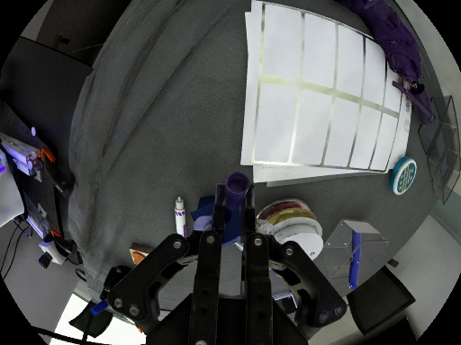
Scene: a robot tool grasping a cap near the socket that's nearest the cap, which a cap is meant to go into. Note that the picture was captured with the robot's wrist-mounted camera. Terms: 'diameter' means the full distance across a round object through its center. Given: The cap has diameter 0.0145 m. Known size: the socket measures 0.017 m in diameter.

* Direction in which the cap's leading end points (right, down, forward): [-0.05, 0.40, 0.91]
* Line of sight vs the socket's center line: 18 degrees
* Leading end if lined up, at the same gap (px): (225, 204)
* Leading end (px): (233, 201)
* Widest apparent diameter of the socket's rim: 18 px
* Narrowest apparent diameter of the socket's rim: 17 px
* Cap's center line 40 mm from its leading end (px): (237, 185)
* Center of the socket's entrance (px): (223, 214)
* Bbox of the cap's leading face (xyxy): [224, 193, 241, 210]

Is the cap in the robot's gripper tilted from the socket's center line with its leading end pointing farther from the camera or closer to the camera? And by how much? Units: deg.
Farther, 8 degrees

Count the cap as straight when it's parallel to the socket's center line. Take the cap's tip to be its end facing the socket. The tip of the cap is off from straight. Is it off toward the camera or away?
away
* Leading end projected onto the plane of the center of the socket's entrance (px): (229, 212)

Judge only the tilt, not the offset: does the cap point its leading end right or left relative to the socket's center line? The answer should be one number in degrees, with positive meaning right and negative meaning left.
1

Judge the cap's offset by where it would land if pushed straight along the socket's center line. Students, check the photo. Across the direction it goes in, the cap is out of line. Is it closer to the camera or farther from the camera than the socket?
Farther

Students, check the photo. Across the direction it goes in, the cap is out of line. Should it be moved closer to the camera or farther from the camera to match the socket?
Closer
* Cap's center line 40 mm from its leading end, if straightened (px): (240, 177)
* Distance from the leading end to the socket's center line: 7.1 mm
